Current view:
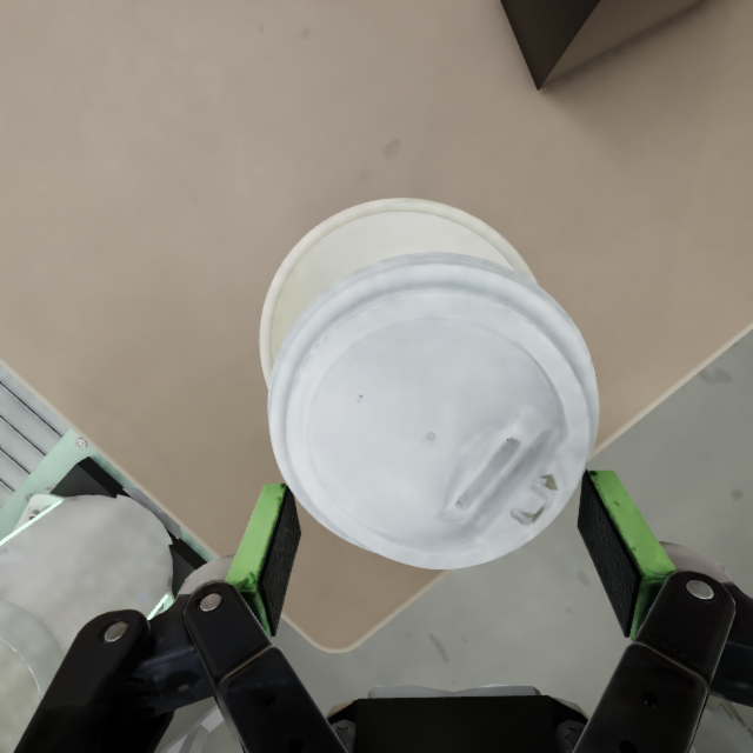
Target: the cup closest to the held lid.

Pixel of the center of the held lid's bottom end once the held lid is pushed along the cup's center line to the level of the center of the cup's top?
[427, 406]

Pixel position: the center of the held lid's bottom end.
[428, 418]

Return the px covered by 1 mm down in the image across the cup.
3.2

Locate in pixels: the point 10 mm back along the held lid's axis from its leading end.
[430, 435]

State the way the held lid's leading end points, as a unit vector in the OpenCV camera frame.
[0.05, -0.36, 0.93]

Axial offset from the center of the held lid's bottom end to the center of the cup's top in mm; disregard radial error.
Hard to tell from nearly end-on: probably 3 to 18 mm. A side view would help.

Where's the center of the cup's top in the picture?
[402, 351]

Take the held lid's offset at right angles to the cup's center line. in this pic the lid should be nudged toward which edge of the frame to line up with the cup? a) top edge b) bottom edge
a

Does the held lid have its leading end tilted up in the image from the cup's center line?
yes

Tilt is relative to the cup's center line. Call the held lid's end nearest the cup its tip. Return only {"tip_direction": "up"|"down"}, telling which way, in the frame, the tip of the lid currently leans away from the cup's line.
{"tip_direction": "up"}

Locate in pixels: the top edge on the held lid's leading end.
[434, 251]

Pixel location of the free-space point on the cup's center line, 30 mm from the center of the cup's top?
[399, 372]

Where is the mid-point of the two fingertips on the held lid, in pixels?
[432, 479]

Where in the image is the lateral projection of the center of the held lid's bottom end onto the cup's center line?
[401, 359]
